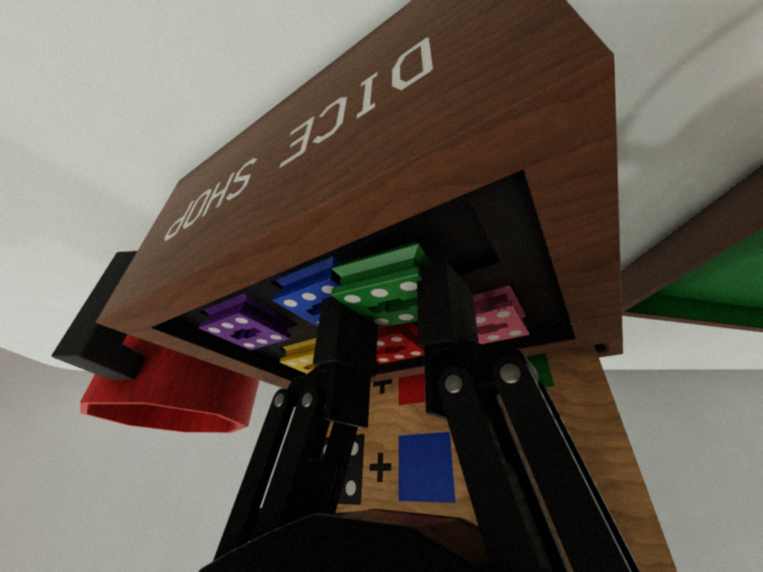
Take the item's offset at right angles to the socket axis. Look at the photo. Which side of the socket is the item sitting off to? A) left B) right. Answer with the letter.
A

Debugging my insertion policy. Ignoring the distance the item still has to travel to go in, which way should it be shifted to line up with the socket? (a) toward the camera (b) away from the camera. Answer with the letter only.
a

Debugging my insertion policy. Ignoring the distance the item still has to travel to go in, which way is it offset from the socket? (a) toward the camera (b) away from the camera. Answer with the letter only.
b

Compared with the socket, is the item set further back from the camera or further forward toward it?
Further back

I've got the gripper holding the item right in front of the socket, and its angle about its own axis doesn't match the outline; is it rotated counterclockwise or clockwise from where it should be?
It's rotated 4° clockwise from where it should be.

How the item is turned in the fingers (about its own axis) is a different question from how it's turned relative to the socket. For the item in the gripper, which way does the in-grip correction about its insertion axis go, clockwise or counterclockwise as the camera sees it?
counterclockwise

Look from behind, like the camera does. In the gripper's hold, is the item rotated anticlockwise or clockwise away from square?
It's rotated clockwise by 5 degrees.

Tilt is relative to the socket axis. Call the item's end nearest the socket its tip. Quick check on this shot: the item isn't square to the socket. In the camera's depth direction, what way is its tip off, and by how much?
Toward the camera, 4°

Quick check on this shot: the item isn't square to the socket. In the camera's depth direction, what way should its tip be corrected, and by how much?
Away from the camera, 4°
